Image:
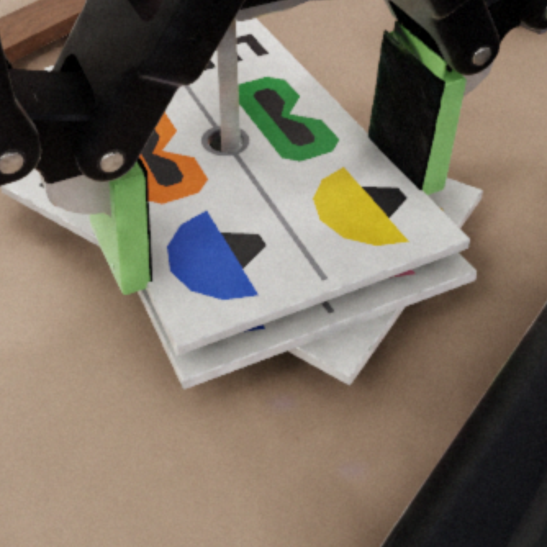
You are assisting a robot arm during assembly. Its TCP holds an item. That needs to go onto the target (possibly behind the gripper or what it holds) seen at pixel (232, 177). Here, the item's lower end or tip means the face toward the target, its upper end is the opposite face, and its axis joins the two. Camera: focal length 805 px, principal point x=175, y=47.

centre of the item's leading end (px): x=225, y=149
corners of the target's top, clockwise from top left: x=53, y=110, x=261, y=56, x=480, y=271, x=181, y=382
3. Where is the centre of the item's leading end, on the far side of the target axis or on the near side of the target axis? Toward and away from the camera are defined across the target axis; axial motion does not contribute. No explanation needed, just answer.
far side
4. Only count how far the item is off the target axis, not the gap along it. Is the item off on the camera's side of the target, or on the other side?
the other side
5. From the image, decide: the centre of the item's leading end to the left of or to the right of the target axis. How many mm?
1.5 mm left
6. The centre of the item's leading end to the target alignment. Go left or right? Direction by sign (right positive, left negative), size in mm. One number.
1.5
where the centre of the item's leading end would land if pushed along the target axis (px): x=226, y=170
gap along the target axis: 7.1 mm
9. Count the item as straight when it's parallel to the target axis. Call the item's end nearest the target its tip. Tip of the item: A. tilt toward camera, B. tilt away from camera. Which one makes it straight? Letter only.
A
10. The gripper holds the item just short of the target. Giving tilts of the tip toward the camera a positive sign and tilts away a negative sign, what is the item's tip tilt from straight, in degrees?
-4°
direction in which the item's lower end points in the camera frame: [0.04, 0.84, 0.54]
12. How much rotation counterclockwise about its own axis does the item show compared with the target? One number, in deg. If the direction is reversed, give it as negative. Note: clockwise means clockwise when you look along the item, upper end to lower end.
0
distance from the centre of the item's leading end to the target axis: 3.5 mm
